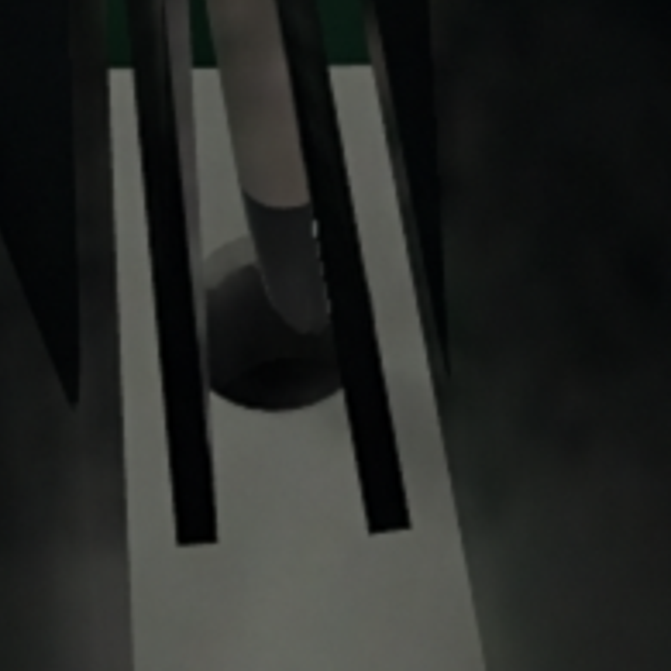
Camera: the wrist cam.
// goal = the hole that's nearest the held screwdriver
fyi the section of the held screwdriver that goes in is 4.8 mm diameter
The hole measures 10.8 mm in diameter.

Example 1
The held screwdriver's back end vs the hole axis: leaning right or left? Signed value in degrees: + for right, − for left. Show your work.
Leading end at [310, 325]
10 mm back along its center line: [292, 211]
If it were straight, that would be at [295, 214]
The difference has a component of 2.1 px left
At about 20.27 px/mm, that's 2.1 / 20.27 = 0.1 mm
Its back end leans asin(0.1 / 10) = 1° that way, so its leading end points right
Answer: -1
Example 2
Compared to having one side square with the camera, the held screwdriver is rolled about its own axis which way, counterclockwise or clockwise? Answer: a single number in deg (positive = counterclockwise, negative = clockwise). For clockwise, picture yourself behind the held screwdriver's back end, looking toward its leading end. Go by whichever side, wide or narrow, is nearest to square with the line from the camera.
-8
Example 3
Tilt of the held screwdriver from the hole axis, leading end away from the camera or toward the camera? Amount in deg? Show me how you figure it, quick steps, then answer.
Leading end at [310, 325]
10 mm back along its center line: [292, 211]
If it were straight, that would be at [295, 214]
The difference has a component of 2.8 px away from the camera
At about 17.81 px/mm, that's 2.8 / 17.81 = 0.2 mm
Its back end leans asin(0.2 / 10) = 1° that way, so its leading end points toward the camera
Answer: 1° toward
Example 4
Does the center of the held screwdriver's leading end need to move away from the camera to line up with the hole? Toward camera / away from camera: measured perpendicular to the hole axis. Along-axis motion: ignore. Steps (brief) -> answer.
Leading end at [310, 325], hole at [275, 318]
Gap along the axis ≈ 4.4 mm
Pushed straight in, it lands at [316, 371]
Its miss has a component of 57.7 px toward the camera
Scale that way ≈ 17.21 px/mm
Offset = 57.7 / 17.21 = 3.4 mm
Answer: Yes
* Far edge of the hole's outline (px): [263, 230]
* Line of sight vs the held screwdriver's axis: 32°
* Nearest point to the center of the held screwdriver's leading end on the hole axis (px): [268, 272]
